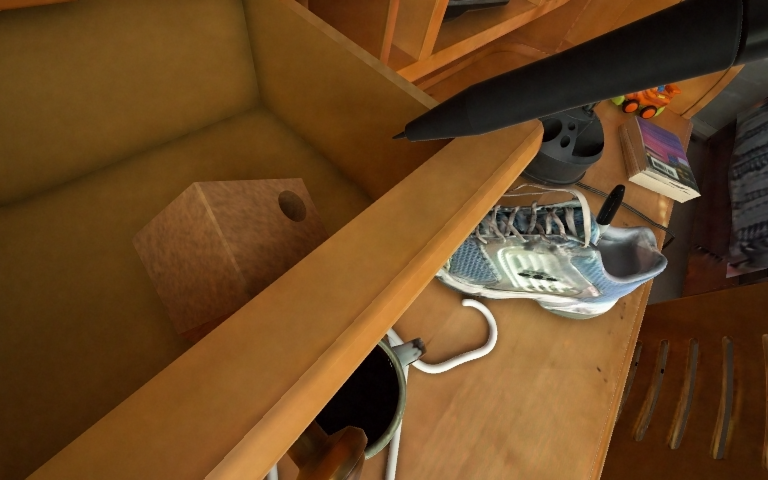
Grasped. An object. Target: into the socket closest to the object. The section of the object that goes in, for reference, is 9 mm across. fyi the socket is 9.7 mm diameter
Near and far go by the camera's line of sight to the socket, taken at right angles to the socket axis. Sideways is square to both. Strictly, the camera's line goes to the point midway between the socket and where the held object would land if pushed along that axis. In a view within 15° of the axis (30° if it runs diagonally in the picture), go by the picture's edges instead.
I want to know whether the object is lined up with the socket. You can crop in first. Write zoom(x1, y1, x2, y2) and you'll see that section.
zoom(250, 0, 560, 310)
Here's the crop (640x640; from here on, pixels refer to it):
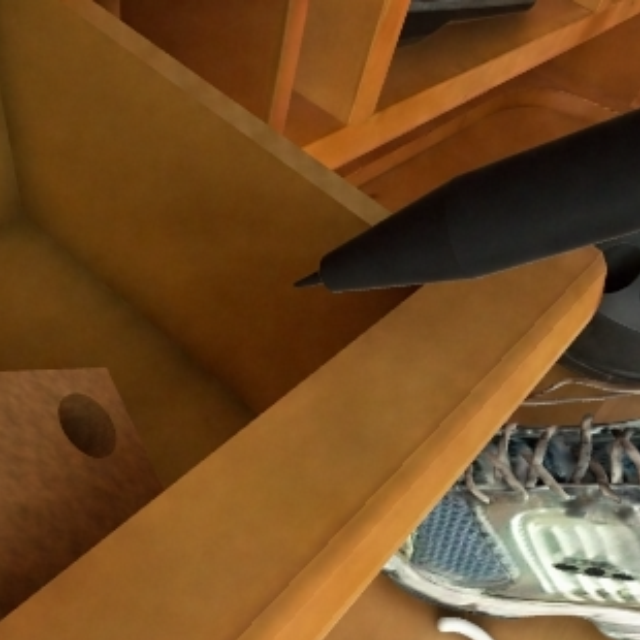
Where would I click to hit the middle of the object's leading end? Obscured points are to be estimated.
(294, 285)
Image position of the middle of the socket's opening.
(88, 425)
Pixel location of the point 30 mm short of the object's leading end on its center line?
(584, 183)
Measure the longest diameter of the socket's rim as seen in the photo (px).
74 px
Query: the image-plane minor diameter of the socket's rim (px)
46 px
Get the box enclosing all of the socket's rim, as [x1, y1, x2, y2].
[58, 392, 116, 458]
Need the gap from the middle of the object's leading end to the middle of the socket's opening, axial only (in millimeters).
33.3 mm
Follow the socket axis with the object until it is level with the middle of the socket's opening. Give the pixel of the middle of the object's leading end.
(97, 410)
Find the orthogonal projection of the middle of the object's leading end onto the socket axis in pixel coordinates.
(291, 299)
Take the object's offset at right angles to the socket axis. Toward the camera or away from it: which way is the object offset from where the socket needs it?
Away
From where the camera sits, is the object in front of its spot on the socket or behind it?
behind
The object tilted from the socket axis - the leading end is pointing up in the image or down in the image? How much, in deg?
Up, 10°
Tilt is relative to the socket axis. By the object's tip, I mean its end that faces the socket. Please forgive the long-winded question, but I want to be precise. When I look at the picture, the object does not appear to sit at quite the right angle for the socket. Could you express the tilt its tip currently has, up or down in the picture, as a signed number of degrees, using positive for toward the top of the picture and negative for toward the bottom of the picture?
+10°
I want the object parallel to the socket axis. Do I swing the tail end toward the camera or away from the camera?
Away
